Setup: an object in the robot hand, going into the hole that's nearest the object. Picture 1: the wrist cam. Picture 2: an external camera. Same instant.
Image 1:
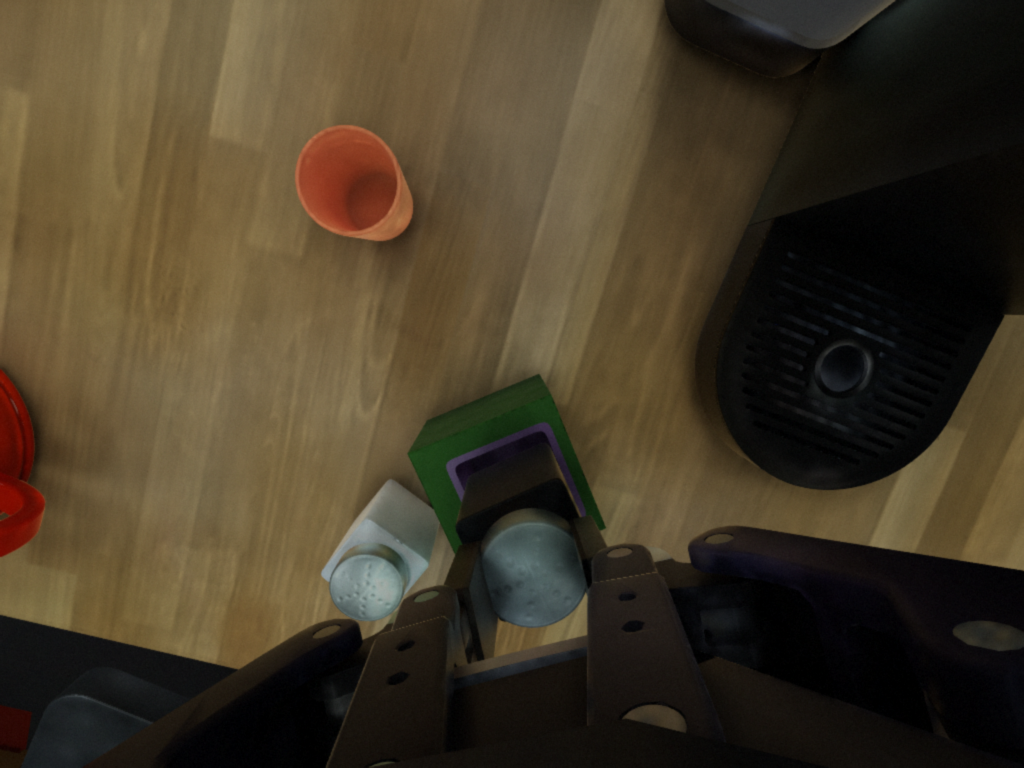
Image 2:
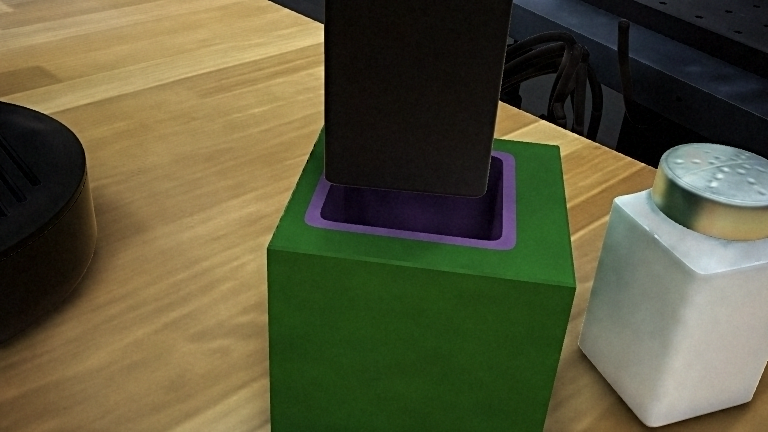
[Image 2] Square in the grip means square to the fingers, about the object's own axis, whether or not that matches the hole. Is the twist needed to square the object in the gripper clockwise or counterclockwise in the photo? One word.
clockwise

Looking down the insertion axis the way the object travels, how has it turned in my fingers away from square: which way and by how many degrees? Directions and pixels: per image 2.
Counterclockwise, 11.0 degrees

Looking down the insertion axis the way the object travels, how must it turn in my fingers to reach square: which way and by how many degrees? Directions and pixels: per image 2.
Clockwise, 11.0 degrees

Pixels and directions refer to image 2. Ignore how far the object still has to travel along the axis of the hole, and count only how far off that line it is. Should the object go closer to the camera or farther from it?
Closer

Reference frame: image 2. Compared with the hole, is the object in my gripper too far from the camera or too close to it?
It's too far from the camera.

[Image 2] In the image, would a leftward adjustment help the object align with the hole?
No

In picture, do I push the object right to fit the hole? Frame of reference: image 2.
Yes

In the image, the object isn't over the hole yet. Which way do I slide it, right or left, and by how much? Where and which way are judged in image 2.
Right, 2.5 mm

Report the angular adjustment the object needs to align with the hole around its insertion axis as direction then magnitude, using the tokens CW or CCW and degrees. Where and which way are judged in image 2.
CW 1.7

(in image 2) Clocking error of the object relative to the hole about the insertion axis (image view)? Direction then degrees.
CCW 1.7 deg

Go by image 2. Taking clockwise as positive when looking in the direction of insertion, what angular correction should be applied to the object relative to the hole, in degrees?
1.7°

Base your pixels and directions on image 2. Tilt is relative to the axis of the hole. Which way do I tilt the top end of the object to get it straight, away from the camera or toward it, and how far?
Away from the camera, 3.7 degrees

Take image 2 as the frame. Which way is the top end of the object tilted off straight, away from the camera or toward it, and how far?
Toward the camera, 3.7 degrees

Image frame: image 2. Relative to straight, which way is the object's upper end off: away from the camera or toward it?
Its upper end is off toward the camera.
